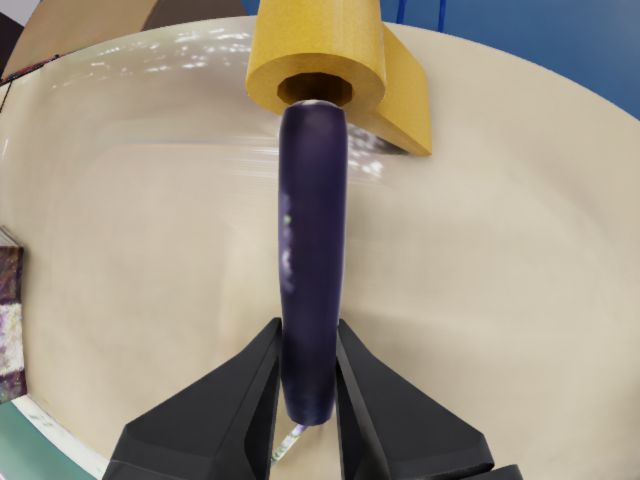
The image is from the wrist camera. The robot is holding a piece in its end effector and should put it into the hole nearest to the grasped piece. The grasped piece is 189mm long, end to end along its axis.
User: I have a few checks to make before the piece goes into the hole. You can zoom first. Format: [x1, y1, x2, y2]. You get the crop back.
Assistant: [190, 10, 520, 340]
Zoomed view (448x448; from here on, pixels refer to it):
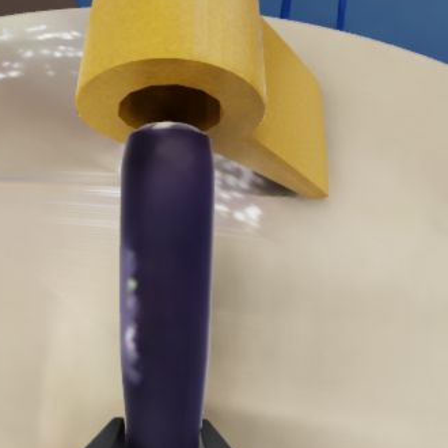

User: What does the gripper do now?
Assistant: Tilt the piece's rear end 13° toward the camera, pivoting on its leading end. Move the piece 3.9 mm toward the camera. Then push it straight in.

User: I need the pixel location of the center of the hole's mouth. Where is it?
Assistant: (170, 113)

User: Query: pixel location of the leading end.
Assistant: (169, 128)

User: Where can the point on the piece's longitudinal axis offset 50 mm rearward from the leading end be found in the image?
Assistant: (162, 334)

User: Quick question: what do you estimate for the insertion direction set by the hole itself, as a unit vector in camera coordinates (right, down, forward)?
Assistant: [0.03, -1.00, 0.02]

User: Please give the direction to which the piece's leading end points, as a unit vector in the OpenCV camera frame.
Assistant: [0.03, -0.98, -0.21]

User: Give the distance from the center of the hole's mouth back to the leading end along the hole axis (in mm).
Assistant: 2.2 mm

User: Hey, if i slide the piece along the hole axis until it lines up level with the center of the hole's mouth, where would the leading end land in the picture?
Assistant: (169, 120)
